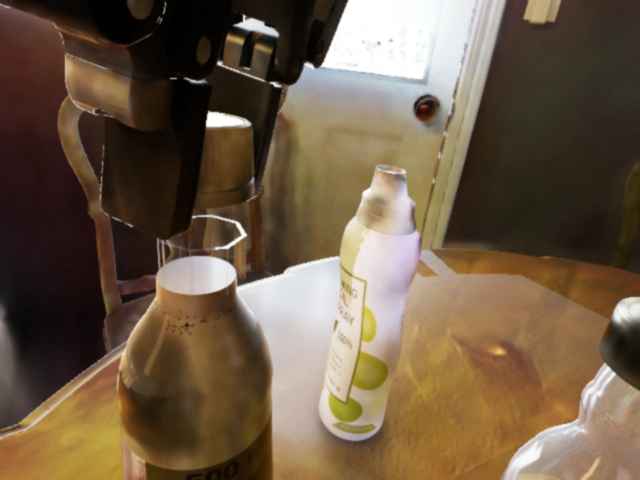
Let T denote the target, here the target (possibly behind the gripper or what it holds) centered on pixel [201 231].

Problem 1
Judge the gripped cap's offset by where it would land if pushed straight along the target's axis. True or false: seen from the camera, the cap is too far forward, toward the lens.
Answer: True

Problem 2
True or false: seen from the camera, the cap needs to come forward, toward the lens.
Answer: False

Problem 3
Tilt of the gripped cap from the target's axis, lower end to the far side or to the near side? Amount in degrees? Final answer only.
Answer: 1 degree to the near side

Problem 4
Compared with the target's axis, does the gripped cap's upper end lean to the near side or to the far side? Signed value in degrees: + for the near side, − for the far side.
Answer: -1
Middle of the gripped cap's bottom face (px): [195, 189]
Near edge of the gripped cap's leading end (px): [195, 209]
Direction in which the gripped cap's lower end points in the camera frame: [-0.09, 0.91, 0.40]
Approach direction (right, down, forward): [-0.11, 0.90, 0.42]
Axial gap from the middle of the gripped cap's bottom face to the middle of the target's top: 15.2 mm
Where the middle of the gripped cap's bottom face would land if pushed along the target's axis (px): [196, 236]
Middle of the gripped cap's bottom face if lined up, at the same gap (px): [201, 185]
